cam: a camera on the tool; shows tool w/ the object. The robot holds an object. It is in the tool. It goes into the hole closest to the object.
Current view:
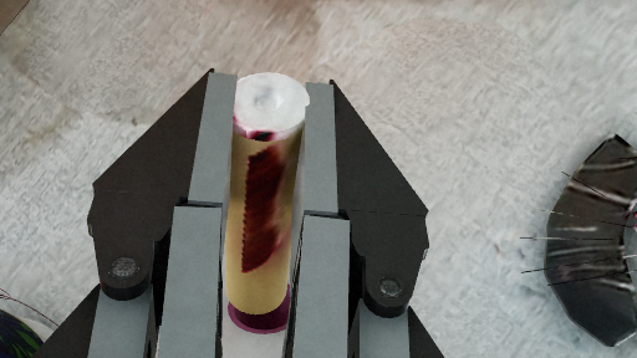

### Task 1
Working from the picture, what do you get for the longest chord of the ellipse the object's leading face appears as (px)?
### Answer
62 px
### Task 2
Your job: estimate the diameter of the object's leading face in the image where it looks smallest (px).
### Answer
52 px
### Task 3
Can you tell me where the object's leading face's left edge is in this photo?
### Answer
[225, 289]
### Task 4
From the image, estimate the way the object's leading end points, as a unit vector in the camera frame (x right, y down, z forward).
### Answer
[-0.10, 0.66, 0.75]
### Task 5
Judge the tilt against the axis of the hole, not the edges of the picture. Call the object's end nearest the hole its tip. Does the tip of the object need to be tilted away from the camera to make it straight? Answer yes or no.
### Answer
no
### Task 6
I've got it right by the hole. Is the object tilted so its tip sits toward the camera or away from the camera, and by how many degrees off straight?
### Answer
Tip away from the camera, 16°
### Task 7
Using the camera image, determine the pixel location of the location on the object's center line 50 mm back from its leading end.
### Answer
[263, 169]
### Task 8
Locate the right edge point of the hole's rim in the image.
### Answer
[299, 303]
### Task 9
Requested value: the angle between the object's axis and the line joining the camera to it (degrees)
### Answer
32 deg
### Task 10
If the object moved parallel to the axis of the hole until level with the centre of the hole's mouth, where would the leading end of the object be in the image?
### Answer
[257, 309]
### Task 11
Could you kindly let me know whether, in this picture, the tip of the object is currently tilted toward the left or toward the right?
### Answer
The tip is tilted toward the left.
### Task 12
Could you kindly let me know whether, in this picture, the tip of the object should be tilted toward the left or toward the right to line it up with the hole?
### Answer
The tip should be tilted toward the right.
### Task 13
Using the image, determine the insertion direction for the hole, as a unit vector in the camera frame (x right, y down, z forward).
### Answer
[-0.01, 0.84, 0.55]
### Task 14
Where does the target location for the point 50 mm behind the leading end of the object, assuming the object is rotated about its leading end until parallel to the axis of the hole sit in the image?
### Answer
[247, 131]
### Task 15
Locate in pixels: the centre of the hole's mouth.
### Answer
[266, 305]
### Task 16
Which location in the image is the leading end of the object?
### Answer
[256, 288]
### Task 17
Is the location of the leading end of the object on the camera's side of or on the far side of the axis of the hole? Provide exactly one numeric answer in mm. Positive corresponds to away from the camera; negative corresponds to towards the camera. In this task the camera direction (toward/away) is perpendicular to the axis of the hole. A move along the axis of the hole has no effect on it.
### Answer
-1.5
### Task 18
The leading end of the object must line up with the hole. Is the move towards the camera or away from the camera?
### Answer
away
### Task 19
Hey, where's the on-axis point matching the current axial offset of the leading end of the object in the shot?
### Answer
[265, 284]
